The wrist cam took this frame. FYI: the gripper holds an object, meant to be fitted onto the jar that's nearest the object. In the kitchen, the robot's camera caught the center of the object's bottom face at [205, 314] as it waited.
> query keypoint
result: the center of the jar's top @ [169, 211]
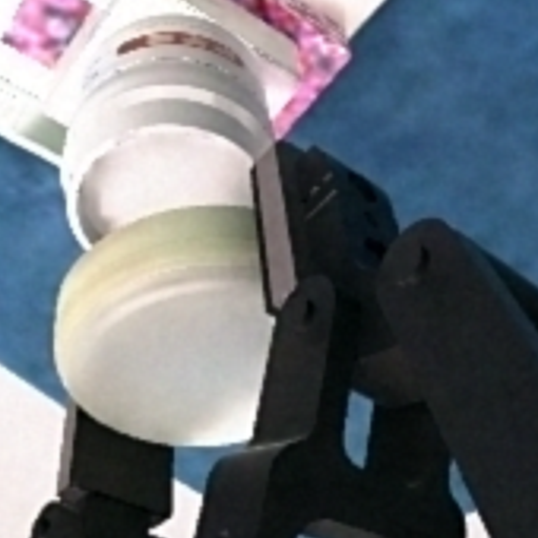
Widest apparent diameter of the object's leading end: 294 px
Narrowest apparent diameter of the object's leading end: 194 px
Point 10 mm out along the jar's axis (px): [168, 242]
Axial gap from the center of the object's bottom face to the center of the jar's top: 30 mm
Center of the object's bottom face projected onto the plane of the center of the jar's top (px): [202, 213]
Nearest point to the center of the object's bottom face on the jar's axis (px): [167, 312]
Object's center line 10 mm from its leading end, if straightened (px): [206, 355]

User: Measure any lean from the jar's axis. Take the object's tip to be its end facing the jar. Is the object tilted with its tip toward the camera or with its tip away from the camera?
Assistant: It's tilted 2° with its tip toward the camera.

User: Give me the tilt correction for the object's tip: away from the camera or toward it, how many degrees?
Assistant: Away from the camera, 2°

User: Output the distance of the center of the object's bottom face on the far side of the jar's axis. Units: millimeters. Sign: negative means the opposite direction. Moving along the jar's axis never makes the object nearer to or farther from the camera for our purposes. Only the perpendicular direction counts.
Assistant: 1

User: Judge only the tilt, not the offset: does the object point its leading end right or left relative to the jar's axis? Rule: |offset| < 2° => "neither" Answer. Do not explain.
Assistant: Left

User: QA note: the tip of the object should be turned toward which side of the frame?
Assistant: Right
